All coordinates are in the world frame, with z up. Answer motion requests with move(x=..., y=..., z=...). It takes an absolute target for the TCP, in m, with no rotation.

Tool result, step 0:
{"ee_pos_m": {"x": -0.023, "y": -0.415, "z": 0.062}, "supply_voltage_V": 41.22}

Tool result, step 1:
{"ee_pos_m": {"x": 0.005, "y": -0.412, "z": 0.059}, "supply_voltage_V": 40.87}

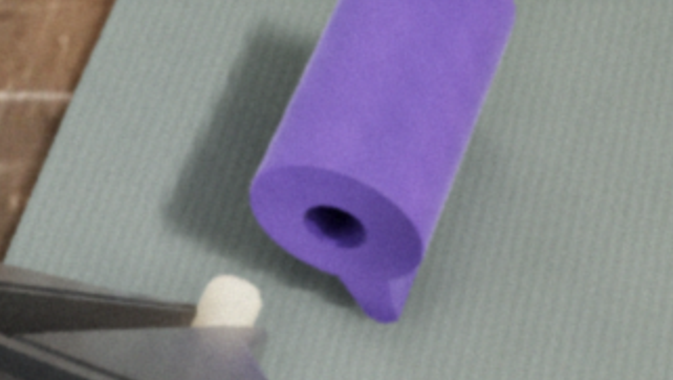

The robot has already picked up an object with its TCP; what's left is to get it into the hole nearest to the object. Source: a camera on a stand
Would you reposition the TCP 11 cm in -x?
move(x=-0.105, y=-0.412, z=0.059)

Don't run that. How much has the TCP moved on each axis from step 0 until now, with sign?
{"x": 0.028, "y": 0.003, "z": -0.003}

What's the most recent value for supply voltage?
40.87 V

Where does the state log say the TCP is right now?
{"x": 0.005, "y": -0.412, "z": 0.059}
